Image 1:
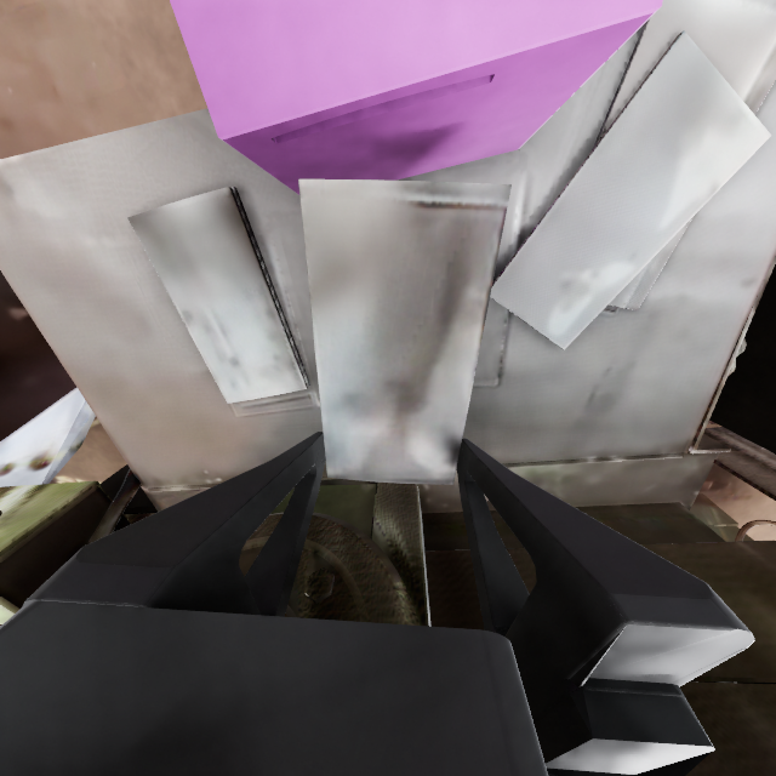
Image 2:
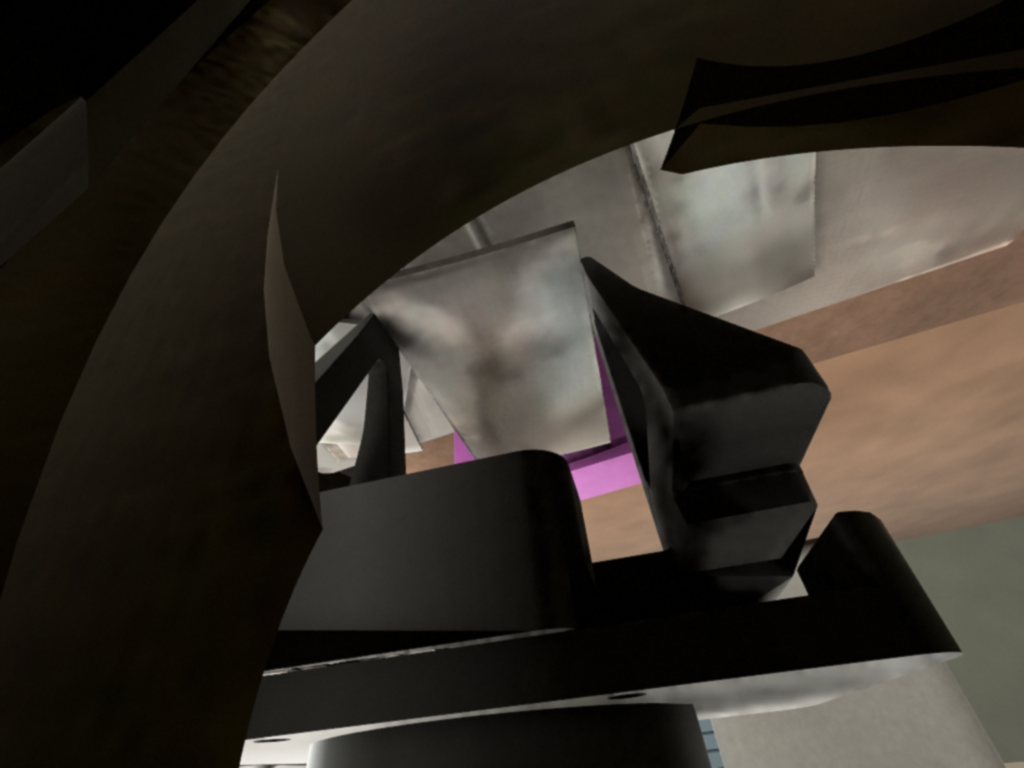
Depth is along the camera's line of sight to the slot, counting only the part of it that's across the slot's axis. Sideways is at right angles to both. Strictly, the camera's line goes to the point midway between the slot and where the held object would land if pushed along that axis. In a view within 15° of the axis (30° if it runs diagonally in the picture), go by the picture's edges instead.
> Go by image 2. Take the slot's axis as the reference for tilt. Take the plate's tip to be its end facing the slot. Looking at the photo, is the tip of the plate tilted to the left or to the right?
To the left.
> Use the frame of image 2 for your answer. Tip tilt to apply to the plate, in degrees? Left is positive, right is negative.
-11°
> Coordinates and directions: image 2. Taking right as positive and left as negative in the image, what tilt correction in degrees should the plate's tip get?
11°
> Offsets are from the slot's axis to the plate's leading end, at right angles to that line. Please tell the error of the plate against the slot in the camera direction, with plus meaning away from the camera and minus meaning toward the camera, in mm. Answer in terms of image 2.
-1 mm
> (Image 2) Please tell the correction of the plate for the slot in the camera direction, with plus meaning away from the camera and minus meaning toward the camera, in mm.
+1 mm
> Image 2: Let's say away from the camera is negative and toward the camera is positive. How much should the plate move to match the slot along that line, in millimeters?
-1 mm
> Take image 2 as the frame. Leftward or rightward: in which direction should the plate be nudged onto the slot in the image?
Rightward
